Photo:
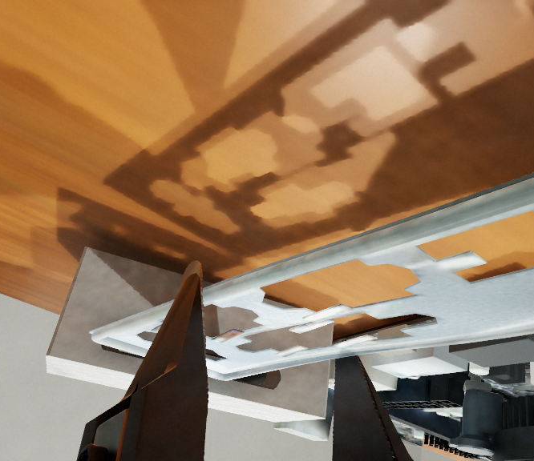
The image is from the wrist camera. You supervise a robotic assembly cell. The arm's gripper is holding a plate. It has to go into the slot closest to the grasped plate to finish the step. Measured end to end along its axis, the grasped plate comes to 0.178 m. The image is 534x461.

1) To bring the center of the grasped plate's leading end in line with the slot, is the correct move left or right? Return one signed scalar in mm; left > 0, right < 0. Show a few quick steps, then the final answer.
Leading end at [161, 359], slot at [195, 362]
Gap along the axis ≈ 8.5 mm
Pushed straight in, it lands at [156, 362]
Its miss has a component of 38.8 px left
Scale that way ≈ 2.91 px/mm
Offset = 38.8 / 2.91 = 13.3 mm
Answer: -13.3
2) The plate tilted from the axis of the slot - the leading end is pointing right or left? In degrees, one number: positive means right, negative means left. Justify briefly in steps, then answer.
Leading end at [161, 359]
50 mm back along its center line: [263, 335]
If it were straight, that would be at [205, 328]
The difference has a component of 61.5 px right
At about 4.01 px/mm, that's 61.5 / 4.01 = 15.3 mm
Its rear end leans asin(15.3 / 50) = 18° that way, so its leading end points left
Answer: -18
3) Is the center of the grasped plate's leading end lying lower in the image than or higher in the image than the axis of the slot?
lower
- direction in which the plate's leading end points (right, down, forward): [-0.63, 0.31, 0.71]
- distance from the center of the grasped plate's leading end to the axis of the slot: 13.4 mm
